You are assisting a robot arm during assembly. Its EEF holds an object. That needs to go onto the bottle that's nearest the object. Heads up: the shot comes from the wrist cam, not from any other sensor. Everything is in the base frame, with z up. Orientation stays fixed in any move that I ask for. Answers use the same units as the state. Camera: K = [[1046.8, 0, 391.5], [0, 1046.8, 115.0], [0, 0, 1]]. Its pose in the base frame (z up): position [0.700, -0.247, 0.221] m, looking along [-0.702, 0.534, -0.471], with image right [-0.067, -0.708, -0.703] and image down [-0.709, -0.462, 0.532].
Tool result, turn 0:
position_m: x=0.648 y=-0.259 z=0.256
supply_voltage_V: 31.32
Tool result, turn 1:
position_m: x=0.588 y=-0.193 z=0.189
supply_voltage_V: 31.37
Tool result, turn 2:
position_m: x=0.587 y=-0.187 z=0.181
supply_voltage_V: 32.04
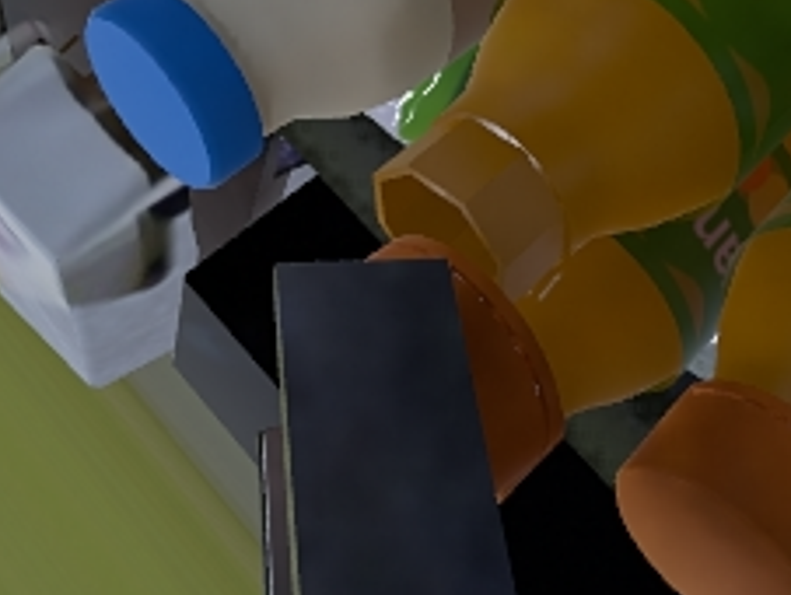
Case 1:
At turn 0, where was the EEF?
x=0.648 y=-0.259 z=0.256
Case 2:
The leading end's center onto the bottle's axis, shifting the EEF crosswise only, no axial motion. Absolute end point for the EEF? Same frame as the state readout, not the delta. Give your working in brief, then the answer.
Now at x=0.587 y=-0.187 z=0.181
Move by x=-0.002 y=0.015 z=0.000
x: 0.587 - 0.002 = 0.585
y: -0.187 + 0.015 = -0.172
z: 0.181 + 0.000 = 0.181
=> x=0.585 y=-0.172 z=0.181
